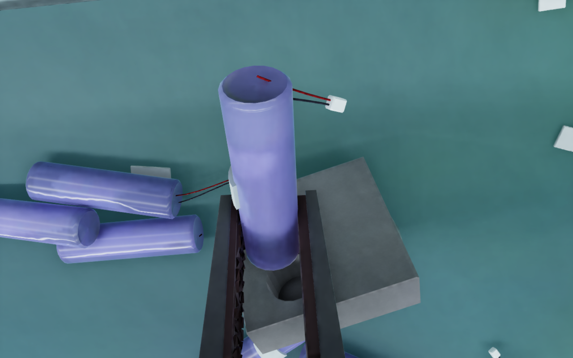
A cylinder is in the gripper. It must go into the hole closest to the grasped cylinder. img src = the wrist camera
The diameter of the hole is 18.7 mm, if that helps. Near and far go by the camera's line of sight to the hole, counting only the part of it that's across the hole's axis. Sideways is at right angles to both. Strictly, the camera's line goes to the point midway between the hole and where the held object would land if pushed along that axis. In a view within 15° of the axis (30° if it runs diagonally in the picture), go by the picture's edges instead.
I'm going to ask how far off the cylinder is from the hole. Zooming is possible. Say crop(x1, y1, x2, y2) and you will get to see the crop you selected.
crop(130, 88, 400, 358)
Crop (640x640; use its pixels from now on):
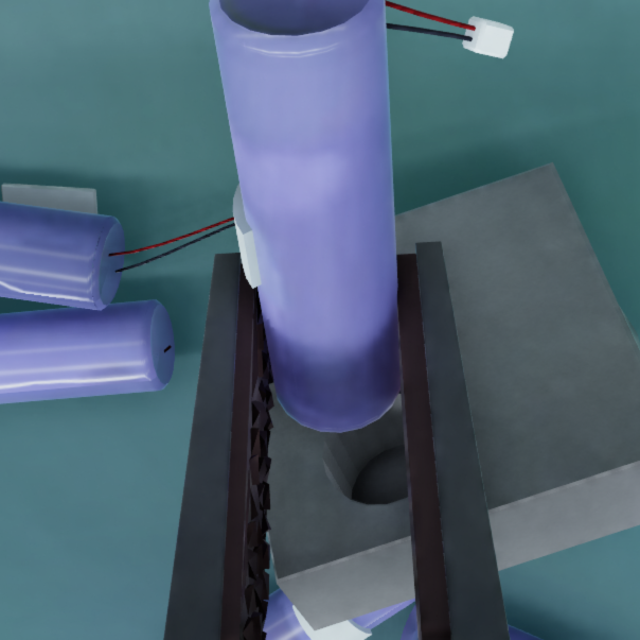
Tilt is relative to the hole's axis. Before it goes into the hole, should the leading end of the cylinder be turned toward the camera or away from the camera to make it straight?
away
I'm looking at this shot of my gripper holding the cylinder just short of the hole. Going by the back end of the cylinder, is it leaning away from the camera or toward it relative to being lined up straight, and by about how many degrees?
Away from the camera, 2.0°
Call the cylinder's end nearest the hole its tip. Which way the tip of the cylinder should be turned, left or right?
It should be turned to the right.
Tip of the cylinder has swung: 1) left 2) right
1
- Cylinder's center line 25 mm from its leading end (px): x=326, y=265
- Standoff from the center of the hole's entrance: 17.7 mm
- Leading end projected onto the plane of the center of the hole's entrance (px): x=367, y=439
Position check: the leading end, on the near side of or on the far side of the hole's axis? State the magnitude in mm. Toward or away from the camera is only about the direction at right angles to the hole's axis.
2.3 mm to the far side
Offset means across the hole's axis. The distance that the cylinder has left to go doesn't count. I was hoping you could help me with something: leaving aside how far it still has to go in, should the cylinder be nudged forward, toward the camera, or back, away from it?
forward
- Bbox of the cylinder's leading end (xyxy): [275, 333, 401, 436]
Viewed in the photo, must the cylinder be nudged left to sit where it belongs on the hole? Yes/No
No
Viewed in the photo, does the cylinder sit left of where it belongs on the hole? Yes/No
Yes
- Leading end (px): x=338, y=383
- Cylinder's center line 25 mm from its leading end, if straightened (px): x=289, y=286
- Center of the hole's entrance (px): x=381, y=447
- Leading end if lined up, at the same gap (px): x=354, y=390
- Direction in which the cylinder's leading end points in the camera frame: [0.04, 0.70, 0.71]
